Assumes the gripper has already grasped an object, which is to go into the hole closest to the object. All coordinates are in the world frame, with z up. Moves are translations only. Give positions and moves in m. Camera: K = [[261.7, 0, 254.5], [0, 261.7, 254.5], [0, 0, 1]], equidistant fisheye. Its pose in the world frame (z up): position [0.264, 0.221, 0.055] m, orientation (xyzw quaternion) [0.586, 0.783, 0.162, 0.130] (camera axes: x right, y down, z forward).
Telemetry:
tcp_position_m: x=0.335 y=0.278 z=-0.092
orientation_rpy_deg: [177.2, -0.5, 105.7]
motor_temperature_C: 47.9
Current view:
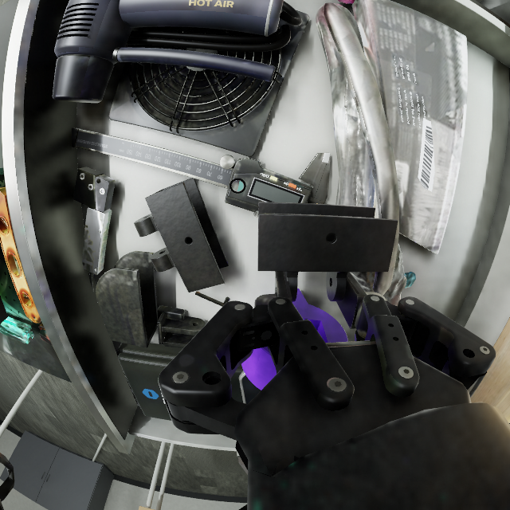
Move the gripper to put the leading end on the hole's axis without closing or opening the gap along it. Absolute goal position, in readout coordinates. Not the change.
x=0.335 y=0.279 z=-0.096
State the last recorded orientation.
[177.2, -0.5, 105.7]
